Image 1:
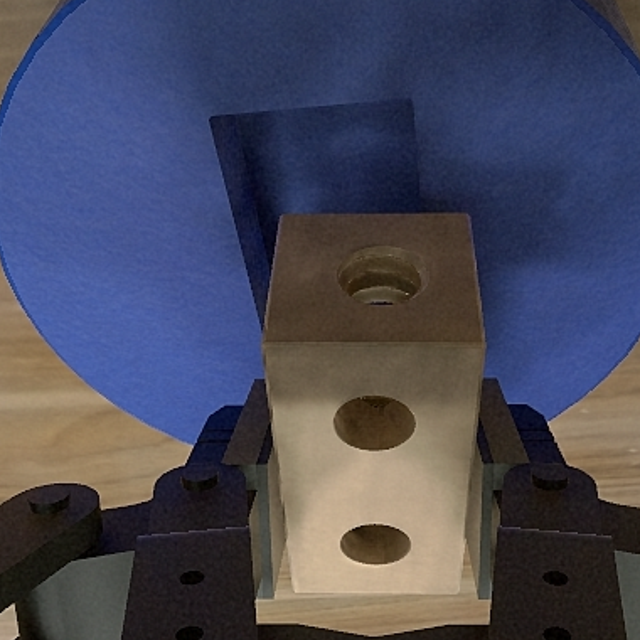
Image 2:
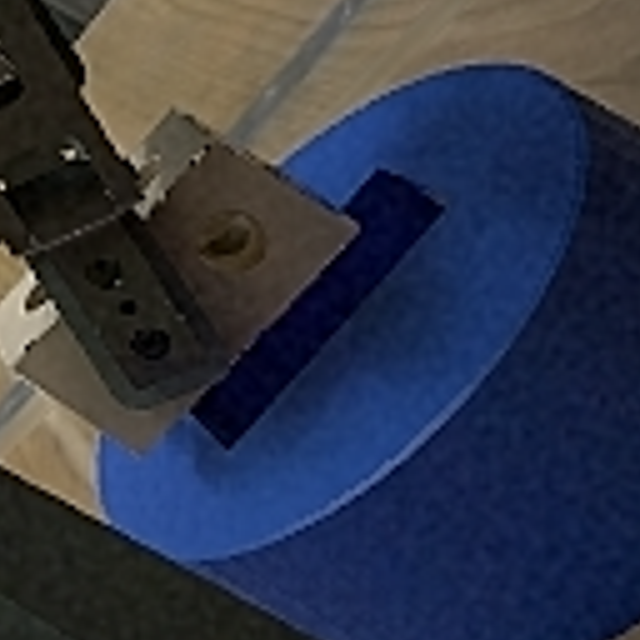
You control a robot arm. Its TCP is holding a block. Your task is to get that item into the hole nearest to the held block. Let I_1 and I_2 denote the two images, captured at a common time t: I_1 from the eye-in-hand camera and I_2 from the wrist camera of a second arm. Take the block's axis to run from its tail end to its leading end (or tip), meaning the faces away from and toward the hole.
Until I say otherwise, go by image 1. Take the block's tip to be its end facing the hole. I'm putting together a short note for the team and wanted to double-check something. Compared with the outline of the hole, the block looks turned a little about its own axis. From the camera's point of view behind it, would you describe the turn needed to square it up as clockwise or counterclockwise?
Counterclockwise

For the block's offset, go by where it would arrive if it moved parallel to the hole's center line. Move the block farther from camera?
No

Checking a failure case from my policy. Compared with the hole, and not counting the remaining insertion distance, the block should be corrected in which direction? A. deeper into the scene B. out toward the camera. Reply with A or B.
B

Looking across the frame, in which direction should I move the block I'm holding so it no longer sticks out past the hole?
To the left.

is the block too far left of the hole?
no

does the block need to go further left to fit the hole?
yes
